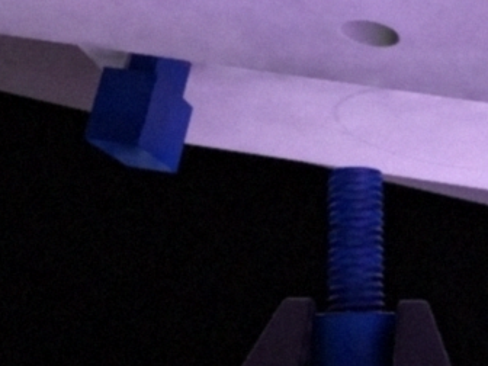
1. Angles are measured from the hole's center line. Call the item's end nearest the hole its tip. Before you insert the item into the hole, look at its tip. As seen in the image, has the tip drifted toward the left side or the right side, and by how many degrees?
The left side, 11 degrees

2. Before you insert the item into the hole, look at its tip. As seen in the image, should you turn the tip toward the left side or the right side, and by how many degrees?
The right side, 11 degrees

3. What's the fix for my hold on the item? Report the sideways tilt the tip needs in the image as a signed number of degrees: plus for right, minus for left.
11°

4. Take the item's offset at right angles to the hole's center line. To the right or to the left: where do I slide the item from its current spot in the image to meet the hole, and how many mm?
To the left, 1.8 mm

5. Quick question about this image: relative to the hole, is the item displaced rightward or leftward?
It's displaced rightward.
